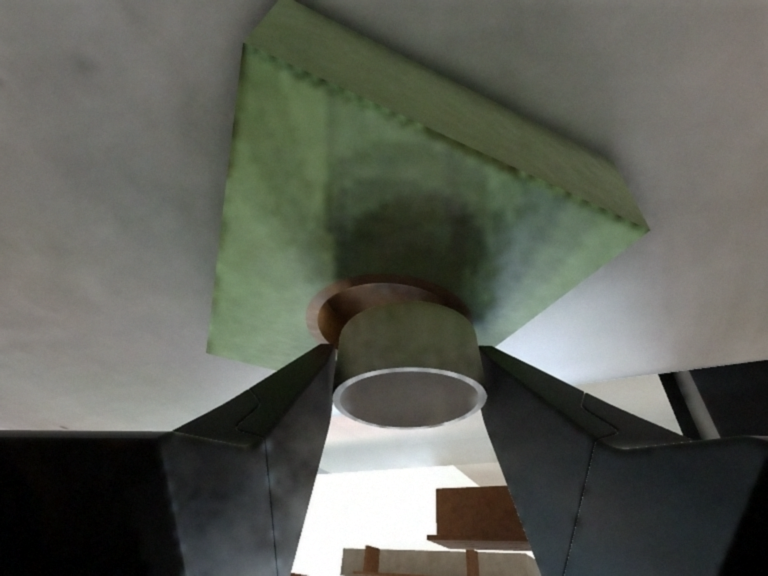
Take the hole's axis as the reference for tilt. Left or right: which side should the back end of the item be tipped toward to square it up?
Left
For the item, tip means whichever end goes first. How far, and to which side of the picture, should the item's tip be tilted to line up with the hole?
3° to the right
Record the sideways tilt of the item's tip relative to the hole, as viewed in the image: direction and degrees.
Left, 3°
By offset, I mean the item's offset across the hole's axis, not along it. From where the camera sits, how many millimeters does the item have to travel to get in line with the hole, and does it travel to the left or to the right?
5.4 mm, to the left
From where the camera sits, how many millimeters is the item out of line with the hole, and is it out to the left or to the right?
5.4 mm, to the right
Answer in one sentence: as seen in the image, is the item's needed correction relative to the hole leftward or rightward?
Its needed correction is leftward.
